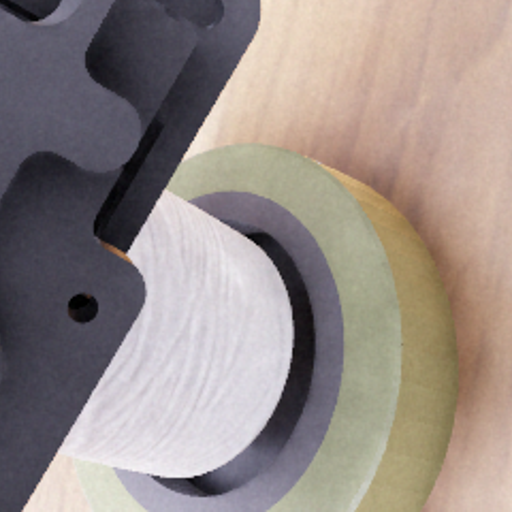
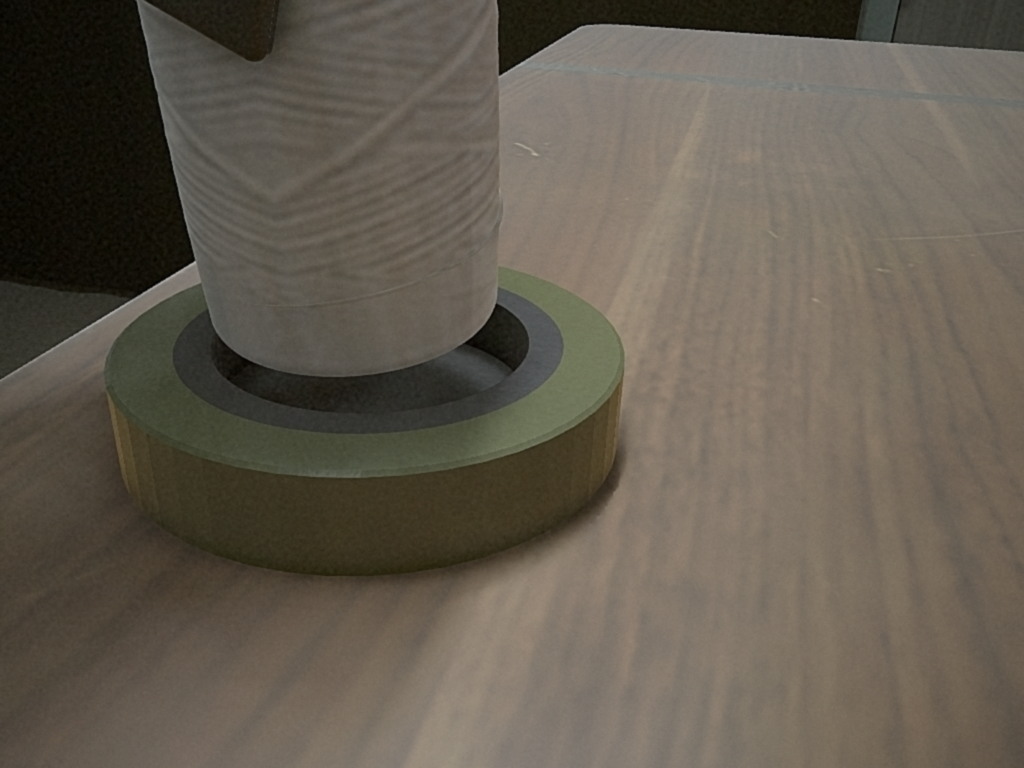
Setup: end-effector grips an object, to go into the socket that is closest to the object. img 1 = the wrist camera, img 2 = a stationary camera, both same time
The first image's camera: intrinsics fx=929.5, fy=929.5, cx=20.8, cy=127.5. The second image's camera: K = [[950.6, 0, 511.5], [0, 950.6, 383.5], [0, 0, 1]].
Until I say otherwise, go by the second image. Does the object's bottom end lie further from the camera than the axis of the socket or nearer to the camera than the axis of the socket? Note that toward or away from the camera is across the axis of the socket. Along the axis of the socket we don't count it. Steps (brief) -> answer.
The second image: leading end at [358, 313], socket at [373, 336]
The first image: leading end at [196, 351], socket at [201, 351]
Let g be the gap along the axis, d the offset away from the second image's camera, and s the offset to the right in the second image
s ≈ -2.4 mm
In the second image it looks 4.1 mm out along the axis: 0.91 g + 0.42 d = 4.1
In the first image it looks 0.2 mm across the axis (down is positive): 0.92 d + 0.4 s = 0.2
Solving: g = 3.9 mm, d = 1.3 mm
Final answer: further
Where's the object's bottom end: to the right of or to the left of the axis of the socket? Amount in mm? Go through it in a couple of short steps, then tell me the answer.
Leading end at [358, 313], socket at [373, 336]
Gap along the axis ≈ 4.0 mm
Pushed straight in, it lands at [359, 334]
Its miss has a component of 13.6 px to the left
Scale that way ≈ 5.74 px/mm
Offset = 13.6 / 5.74 = 2.4 mm
Final answer: 2.4 mm left
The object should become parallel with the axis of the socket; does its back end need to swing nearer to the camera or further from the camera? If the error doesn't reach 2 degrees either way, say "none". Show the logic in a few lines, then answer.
Leading end at [358, 313]
50 mm back along its center line: [324, 10]
If it were straight, that would be at [344, 7]
The difference has a component of 2.4 px nearer to the camera
At about 0.78 px/mm, that's 2.4 / 0.78 = 3.1 mm
Its back end leans asin(3.1 / 50) = 4° that way, so its leading end points further from the camera
Final answer: further
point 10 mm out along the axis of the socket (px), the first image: [165, 341]
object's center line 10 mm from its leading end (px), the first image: [162, 337]
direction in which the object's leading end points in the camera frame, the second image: [0.02, 0.85, 0.52]
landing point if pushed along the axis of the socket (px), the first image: [210, 354]
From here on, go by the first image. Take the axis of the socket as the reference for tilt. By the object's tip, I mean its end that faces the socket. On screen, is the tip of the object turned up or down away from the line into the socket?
down
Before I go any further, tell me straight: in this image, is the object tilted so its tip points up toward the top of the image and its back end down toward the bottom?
No
